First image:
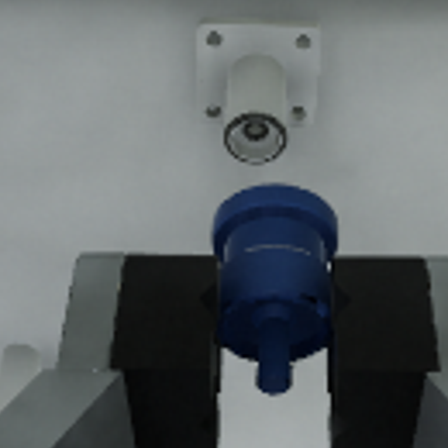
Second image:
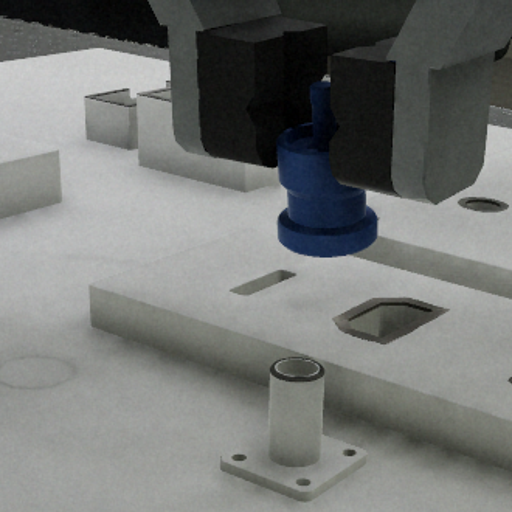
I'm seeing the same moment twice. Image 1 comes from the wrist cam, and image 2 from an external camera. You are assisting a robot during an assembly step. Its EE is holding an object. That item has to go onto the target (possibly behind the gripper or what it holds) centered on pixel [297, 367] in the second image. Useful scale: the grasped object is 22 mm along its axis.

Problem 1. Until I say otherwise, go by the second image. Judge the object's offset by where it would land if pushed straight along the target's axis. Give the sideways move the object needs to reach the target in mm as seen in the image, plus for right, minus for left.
-3.8 mm
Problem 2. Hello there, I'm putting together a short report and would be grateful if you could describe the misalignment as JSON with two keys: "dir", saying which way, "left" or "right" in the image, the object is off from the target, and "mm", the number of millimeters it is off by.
{"dir": "right", "mm": 3.8}
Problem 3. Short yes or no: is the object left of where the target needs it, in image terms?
No
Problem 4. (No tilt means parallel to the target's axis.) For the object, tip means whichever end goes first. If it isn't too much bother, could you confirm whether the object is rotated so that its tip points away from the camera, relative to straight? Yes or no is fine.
Yes
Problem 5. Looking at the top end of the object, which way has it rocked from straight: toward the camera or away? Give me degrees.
Toward the camera, 6°
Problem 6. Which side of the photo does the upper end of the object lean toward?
The left.
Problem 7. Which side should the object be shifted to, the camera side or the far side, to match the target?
The camera side, 1.2 mm.
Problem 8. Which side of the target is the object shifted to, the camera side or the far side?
The far side, 1.2 mm.
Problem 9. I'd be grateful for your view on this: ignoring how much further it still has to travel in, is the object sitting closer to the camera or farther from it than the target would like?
farther
